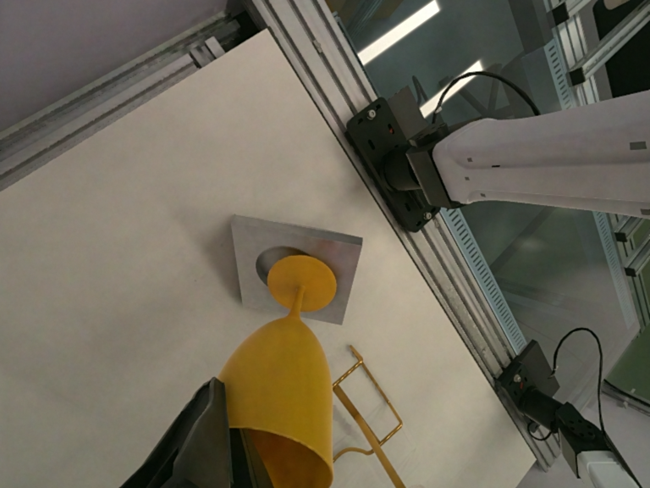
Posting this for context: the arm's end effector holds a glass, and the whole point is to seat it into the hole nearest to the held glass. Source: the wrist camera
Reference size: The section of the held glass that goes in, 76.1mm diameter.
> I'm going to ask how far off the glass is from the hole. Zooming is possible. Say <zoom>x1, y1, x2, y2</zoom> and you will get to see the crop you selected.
<zoom>200, 168, 520, 488</zoom>
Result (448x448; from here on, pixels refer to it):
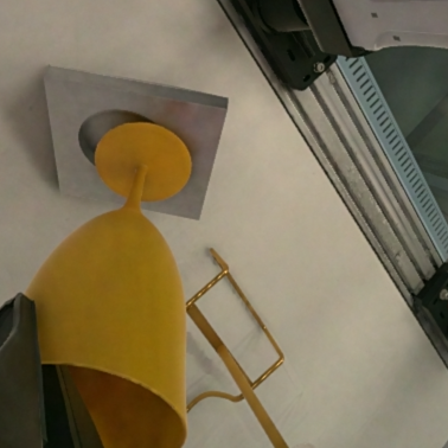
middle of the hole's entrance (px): (125, 148)
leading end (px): (143, 163)
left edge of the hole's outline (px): (78, 132)
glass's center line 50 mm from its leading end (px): (131, 208)
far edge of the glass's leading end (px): (130, 198)
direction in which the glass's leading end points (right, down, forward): [0.07, -0.46, 0.88]
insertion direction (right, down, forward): [0.16, -0.61, 0.78]
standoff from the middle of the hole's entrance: 10 mm
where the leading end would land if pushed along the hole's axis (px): (145, 154)
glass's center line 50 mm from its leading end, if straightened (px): (126, 217)
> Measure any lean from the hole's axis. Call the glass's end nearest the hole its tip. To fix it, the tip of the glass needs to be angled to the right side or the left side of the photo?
It needs to be angled to the right side.
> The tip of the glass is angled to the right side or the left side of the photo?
It is angled to the left side.
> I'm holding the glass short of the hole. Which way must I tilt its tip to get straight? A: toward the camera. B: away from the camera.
A
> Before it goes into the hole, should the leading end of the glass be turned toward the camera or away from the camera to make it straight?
toward
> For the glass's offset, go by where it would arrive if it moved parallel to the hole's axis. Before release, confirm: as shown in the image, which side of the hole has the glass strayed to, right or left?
Right
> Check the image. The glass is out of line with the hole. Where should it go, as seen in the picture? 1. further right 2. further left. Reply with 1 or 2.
2
